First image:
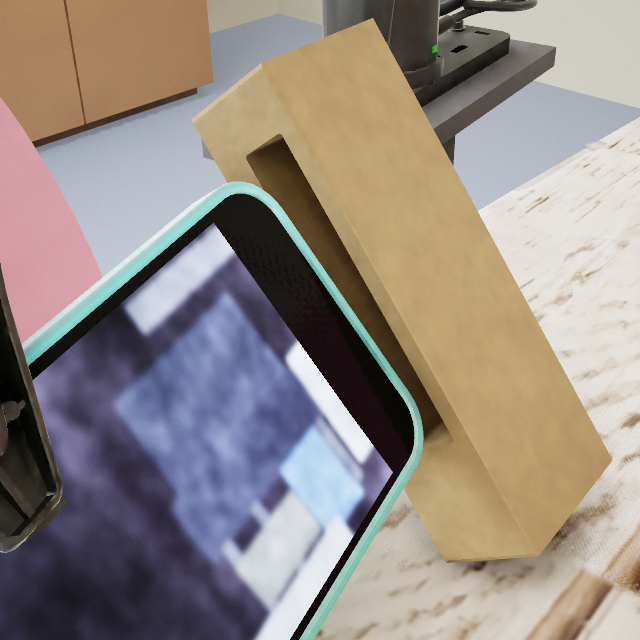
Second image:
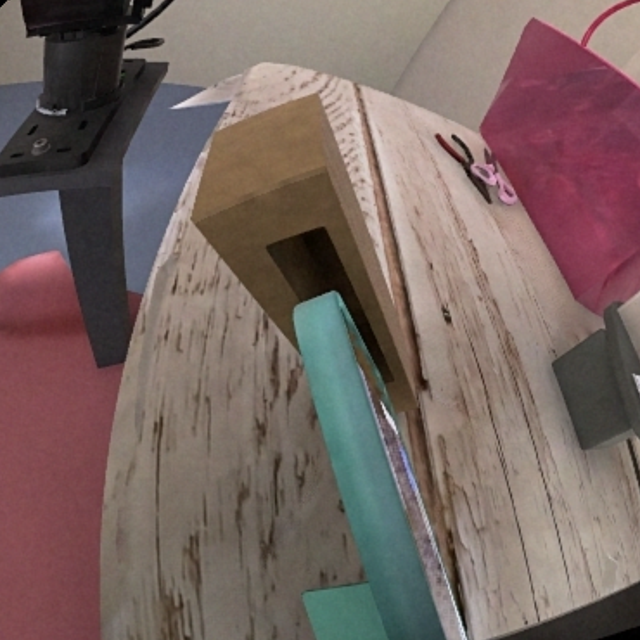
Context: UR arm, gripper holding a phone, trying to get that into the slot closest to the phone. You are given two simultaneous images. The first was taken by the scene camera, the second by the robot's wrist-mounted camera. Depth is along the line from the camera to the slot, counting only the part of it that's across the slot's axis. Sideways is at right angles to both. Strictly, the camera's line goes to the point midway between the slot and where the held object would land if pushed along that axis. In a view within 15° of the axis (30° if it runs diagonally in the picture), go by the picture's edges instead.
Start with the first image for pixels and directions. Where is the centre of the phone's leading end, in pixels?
(333, 308)
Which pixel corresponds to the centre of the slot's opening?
(349, 298)
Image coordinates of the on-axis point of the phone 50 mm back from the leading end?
(219, 444)
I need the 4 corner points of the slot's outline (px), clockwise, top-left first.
(244, 157), (280, 132), (454, 441), (411, 450)
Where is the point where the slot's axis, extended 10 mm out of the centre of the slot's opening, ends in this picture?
(323, 317)
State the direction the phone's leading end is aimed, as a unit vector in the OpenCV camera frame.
[0.46, -0.54, 0.70]
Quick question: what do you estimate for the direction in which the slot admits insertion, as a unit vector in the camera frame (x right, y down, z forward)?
[0.62, -0.44, 0.65]
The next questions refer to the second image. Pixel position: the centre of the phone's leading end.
(346, 344)
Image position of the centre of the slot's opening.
(345, 329)
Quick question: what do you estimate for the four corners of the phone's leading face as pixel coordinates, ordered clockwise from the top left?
(293, 301), (335, 284), (380, 372), (354, 381)
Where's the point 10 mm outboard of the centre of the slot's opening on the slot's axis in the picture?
(349, 357)
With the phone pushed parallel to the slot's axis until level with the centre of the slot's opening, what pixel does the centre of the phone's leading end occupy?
(344, 329)
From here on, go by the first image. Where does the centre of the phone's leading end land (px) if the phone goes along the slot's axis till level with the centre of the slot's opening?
(348, 298)
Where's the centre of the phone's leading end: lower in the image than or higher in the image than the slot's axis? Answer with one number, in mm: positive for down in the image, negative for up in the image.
0
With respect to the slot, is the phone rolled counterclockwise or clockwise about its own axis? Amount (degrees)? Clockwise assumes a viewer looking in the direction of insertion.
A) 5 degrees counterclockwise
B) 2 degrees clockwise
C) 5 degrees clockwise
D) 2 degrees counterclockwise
B
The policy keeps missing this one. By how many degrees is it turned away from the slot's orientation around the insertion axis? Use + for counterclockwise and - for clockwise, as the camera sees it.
-2°
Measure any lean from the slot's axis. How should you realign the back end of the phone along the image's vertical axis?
Tilt it up
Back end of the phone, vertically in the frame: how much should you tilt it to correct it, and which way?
10°, up
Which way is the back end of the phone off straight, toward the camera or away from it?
Toward the camera, by 5°.
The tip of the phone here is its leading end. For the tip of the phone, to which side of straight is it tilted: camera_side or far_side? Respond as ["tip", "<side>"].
["tip", "far_side"]
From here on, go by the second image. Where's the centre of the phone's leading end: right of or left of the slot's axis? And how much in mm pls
0 mm
